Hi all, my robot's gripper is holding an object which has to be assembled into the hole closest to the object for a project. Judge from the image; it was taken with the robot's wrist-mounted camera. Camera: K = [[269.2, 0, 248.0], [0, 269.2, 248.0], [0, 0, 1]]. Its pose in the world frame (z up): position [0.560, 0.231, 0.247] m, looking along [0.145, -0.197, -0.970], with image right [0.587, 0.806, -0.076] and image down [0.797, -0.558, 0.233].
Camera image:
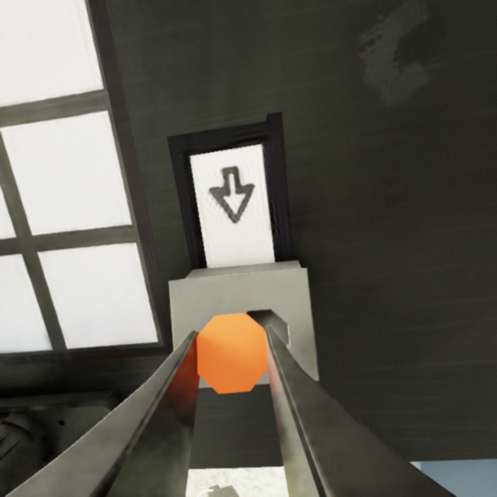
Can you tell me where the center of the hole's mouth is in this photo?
(261, 337)

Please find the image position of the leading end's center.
(235, 346)

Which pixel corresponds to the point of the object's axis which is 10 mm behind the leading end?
(233, 348)

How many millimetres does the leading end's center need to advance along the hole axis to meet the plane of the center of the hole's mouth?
Hard to tell when looking along the axis: probably 20 to 38 mm. A side view would help.

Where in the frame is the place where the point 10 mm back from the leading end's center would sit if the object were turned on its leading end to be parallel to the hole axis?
(232, 352)

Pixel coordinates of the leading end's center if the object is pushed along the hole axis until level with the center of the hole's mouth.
(242, 329)

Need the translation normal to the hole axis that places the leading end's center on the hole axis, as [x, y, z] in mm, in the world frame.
[9.9, 6.9, 1.4]

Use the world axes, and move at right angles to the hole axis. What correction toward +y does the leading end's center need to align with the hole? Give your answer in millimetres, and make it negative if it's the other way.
+7

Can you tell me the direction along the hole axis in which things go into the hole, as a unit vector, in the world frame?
[0.25, -0.17, -0.95]

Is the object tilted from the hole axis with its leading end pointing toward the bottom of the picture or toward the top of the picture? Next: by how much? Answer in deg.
9 deg down

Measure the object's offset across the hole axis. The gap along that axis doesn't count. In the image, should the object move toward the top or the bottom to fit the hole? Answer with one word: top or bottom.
bottom

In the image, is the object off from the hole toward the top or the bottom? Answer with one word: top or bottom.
top

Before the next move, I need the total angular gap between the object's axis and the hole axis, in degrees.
10
